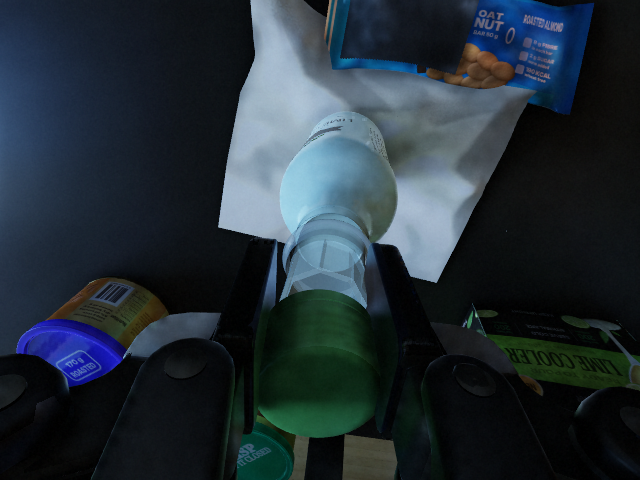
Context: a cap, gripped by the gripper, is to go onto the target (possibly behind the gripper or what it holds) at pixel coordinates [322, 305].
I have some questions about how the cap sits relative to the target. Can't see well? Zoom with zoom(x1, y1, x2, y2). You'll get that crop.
zoom(220, 200, 450, 430)
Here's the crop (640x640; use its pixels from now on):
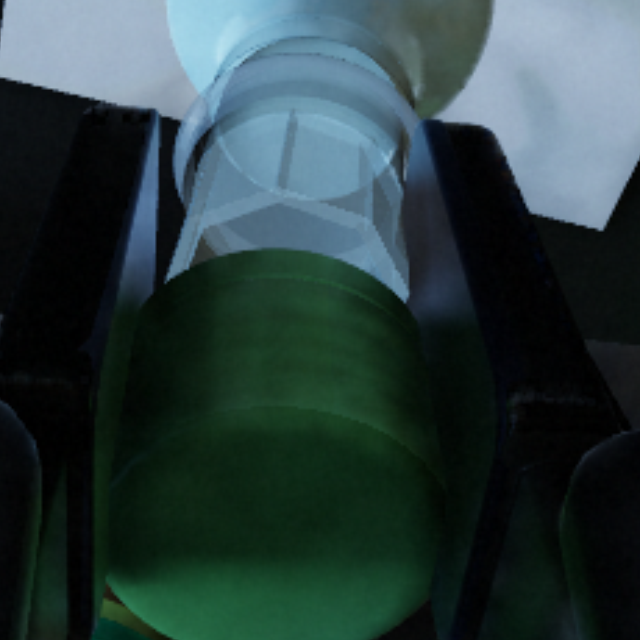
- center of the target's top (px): (284, 292)
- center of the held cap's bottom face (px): (274, 375)
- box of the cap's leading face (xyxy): [119, 247, 429, 486]
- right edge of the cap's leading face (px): (427, 389)
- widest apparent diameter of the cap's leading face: 310 px
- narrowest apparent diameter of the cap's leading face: 238 px
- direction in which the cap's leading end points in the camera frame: [0.00, -0.45, 0.89]
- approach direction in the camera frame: [0.10, -0.46, 0.88]
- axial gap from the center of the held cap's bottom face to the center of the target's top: 3.8 mm
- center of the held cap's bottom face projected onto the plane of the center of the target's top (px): (278, 344)
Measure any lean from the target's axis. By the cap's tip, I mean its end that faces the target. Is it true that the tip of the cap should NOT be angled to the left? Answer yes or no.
yes
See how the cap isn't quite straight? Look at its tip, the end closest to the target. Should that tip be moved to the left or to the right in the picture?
Right
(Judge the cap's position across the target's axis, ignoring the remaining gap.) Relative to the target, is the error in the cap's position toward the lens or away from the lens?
Away from the lens
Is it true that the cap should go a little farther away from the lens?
No
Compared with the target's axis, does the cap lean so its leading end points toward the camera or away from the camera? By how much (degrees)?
1° away
